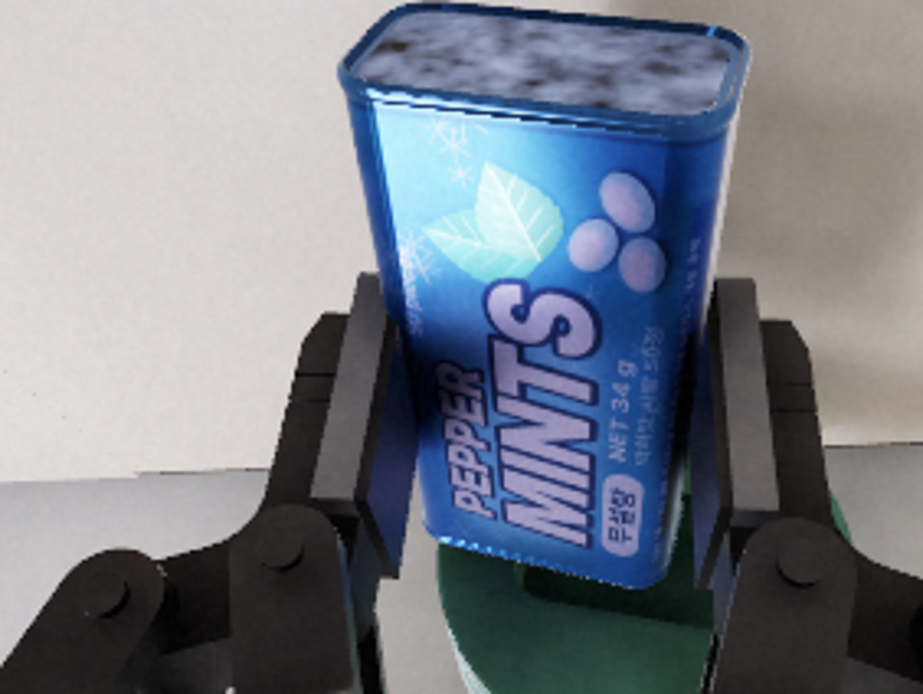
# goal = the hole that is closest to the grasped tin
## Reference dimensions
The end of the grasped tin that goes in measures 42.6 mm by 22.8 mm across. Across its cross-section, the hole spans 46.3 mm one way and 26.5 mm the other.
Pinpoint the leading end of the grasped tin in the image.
(552, 514)

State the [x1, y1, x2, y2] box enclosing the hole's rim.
[505, 469, 777, 640]

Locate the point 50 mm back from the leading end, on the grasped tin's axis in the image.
(554, 269)

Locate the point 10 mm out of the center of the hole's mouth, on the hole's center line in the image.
(649, 523)

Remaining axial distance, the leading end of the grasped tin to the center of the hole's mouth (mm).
13.1 mm

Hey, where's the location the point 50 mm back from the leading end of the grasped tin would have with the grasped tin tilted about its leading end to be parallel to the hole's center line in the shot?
(550, 316)

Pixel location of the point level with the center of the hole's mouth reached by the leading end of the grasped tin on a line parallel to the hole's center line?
(552, 548)

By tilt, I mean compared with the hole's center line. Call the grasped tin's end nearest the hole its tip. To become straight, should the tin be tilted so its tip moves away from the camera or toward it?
It should be tilted so its tip moves away from the camera.

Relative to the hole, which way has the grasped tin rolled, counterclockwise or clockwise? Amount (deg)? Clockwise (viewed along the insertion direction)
Clockwise, 5°

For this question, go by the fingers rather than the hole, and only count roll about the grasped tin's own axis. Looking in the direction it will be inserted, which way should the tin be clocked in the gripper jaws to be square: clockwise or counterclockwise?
Counterclockwise

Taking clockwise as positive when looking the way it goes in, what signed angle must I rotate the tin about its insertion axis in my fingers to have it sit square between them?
-13°

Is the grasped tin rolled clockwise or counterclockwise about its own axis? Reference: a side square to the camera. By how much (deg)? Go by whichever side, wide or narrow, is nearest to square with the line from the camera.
Clockwise, 16°
